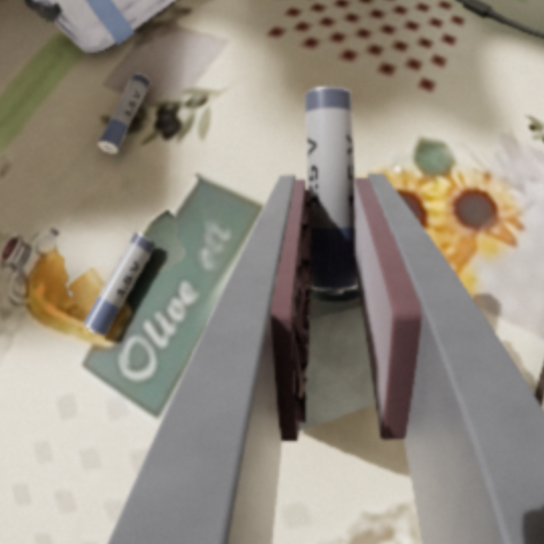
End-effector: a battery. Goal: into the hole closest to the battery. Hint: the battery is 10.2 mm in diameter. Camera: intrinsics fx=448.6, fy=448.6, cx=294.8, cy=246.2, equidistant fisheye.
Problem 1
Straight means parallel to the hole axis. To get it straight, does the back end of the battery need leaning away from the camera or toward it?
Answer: Toward the camera
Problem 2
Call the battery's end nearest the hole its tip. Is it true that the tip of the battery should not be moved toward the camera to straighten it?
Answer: Yes
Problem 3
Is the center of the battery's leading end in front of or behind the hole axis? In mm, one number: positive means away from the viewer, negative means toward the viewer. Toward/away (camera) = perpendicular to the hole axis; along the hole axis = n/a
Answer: -3.4
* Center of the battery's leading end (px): [334, 293]
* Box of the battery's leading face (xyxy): [311, 289, 358, 297]
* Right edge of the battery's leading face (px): [358, 292]
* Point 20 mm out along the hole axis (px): [334, 205]
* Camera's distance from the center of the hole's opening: 10.1 cm
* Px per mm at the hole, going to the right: 4.4
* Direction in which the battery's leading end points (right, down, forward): [0.03, 1.00, 0.05]
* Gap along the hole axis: 1.2 mm
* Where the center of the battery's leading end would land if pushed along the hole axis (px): [334, 298]
